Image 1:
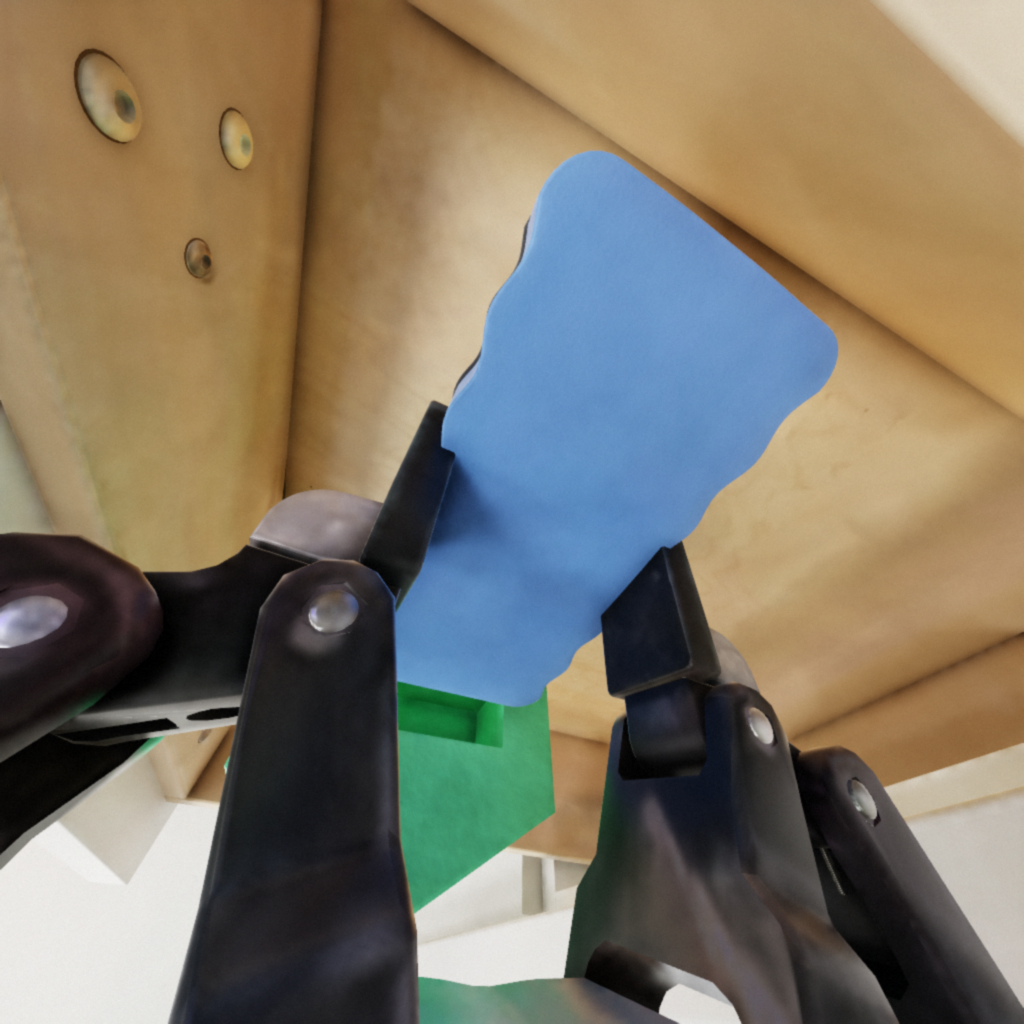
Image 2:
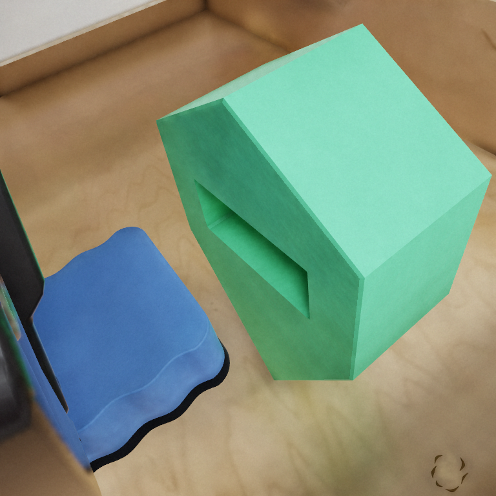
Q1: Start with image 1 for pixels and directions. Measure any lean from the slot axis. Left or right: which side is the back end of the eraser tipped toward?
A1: Right
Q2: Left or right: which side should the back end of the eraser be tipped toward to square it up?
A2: Left
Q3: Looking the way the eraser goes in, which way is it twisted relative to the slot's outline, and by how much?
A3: Counterclockwise, 2°
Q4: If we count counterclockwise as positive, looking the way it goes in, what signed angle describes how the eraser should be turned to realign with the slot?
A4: -2°
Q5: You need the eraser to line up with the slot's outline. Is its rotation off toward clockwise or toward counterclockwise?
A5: It's off toward counterclockwise.
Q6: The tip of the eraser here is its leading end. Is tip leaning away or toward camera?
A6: toward
